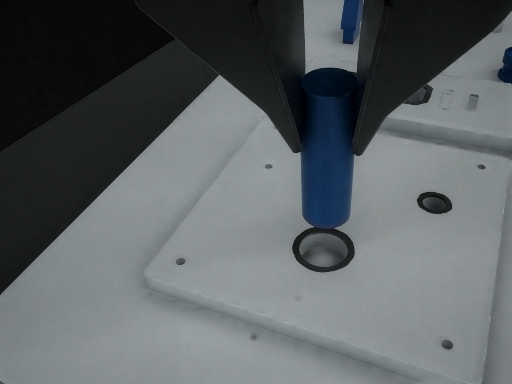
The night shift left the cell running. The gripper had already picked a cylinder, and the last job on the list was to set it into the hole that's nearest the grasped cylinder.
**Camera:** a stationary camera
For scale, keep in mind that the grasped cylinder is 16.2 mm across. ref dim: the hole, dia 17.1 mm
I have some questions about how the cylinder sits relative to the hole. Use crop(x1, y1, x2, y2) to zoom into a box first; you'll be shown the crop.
crop(150, 60, 460, 370)
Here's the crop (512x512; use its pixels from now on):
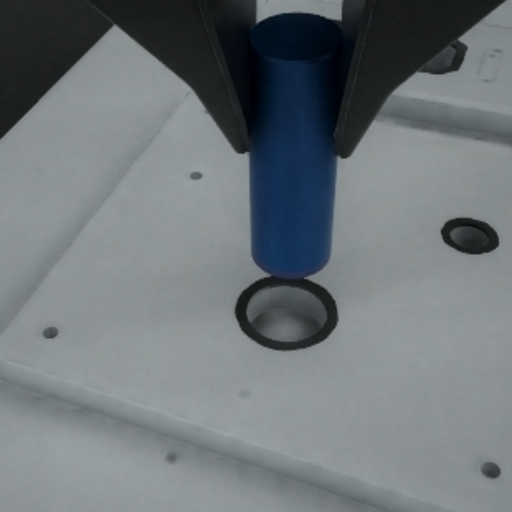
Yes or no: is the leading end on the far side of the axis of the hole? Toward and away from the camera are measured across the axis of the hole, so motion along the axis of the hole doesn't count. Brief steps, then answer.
Leading end at (290, 251), hole at (286, 311)
Gap along the axis ≈ 16.6 mm
Pushed straight in, it lands at (288, 308)
Its miss has a component of 3.0 px away from the camera
Scale that way ≈ 3.39 px/mm
Offset = 3.0 / 3.39 = 0.9 mm
Final answer: yes
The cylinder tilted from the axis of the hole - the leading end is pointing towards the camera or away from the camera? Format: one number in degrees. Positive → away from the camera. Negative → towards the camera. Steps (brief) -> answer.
If it were straight, the cylinder would be seen about 48° from end-on
It's seen about 45° from end-on
Its upper end leans 48 - 45 = 3° towards the camera, so its leading end points away from the camera
Final answer: 3
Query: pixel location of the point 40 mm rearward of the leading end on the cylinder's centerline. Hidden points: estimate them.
(294, 85)
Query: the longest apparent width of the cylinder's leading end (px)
81 px
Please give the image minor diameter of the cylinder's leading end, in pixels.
56 px
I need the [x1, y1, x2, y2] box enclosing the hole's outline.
[246, 283, 326, 341]
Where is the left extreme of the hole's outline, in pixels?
(246, 309)
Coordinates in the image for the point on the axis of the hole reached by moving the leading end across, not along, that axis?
(288, 254)
